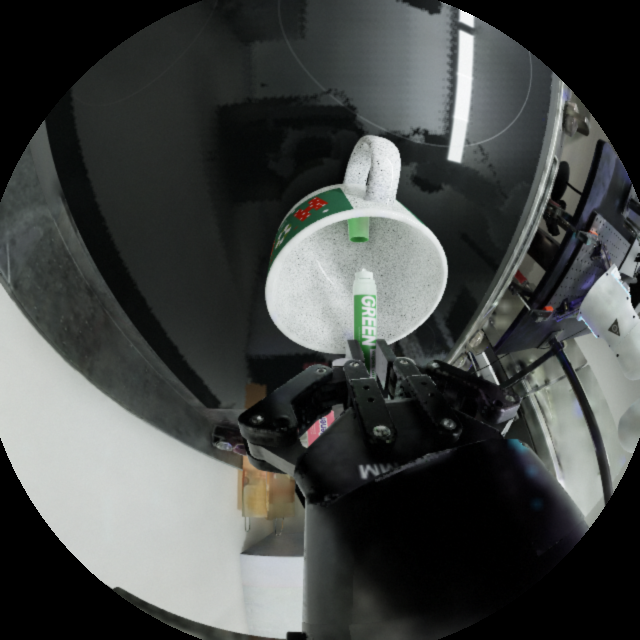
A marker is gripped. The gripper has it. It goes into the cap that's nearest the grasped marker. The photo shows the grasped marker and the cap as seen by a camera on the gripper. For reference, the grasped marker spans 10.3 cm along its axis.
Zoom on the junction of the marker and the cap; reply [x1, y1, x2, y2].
[310, 210, 430, 330]
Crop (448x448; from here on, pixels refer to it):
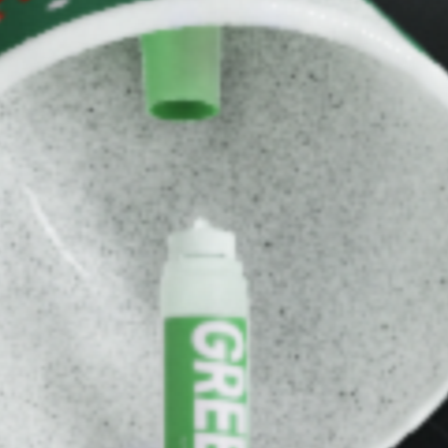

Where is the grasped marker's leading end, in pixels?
x=201, y=218

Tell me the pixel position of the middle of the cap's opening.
x=182, y=110

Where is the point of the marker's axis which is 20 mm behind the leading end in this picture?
x=203, y=315

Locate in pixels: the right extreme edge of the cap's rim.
x=216, y=110

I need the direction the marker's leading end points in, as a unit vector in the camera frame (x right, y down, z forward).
[0.00, -1.00, 0.02]

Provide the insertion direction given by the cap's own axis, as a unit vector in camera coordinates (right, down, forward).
[0.02, -1.00, -0.01]

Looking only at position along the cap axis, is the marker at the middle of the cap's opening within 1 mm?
No

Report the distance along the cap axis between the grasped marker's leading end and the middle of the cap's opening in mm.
24.9 mm

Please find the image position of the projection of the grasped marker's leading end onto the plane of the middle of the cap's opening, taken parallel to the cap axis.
x=199, y=104

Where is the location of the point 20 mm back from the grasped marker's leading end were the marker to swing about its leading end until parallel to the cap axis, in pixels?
x=201, y=315

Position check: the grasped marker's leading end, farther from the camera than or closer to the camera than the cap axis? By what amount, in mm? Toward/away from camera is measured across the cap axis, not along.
Hard to tell from this view: probably between 10.0 mm closer and 1.0 mm farther. I'd look again from closer, or from another side.

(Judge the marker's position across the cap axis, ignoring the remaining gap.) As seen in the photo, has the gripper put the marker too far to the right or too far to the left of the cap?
It has put it too far to the right.

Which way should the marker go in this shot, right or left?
It should go left.
